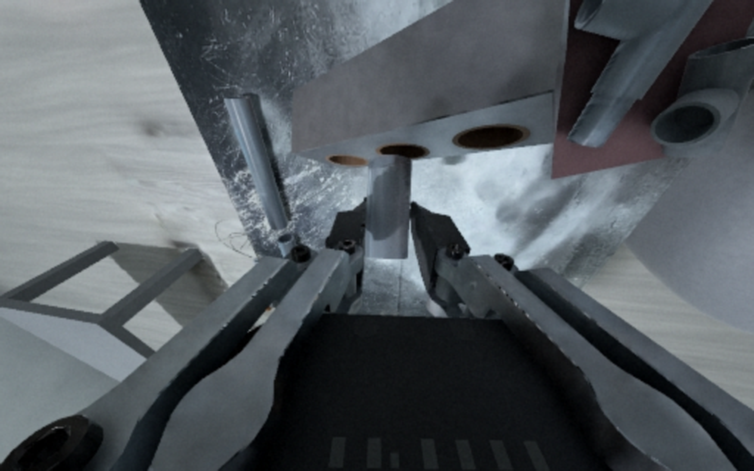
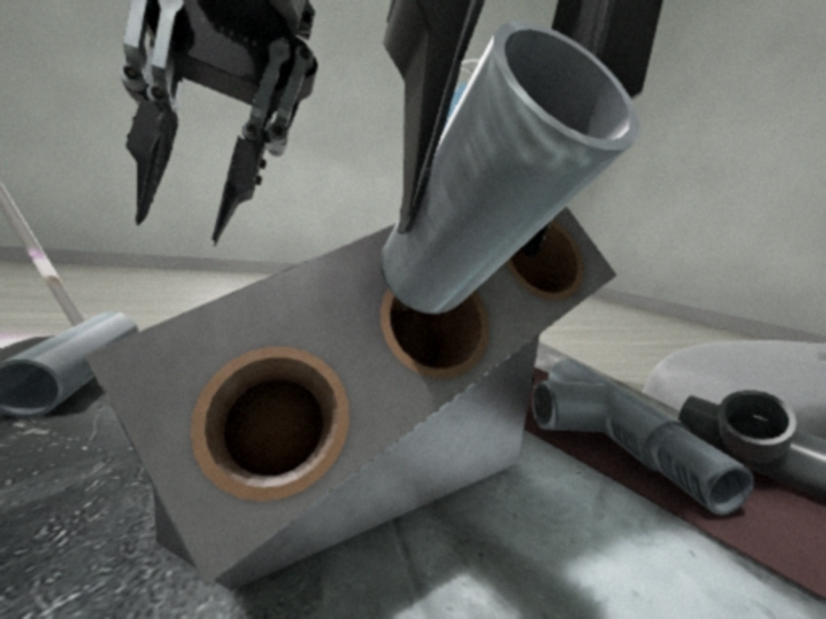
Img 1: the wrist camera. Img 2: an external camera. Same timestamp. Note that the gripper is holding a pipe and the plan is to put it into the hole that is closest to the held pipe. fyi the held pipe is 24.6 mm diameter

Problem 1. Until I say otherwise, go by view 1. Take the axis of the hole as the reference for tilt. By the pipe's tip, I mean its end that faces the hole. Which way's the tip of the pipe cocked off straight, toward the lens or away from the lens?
Away

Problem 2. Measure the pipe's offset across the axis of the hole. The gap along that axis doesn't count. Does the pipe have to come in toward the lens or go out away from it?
out

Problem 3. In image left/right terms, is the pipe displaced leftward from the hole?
Yes

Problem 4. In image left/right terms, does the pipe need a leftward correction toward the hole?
No

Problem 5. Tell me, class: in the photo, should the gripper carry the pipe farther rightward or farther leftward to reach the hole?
It should carry it farther rightward.
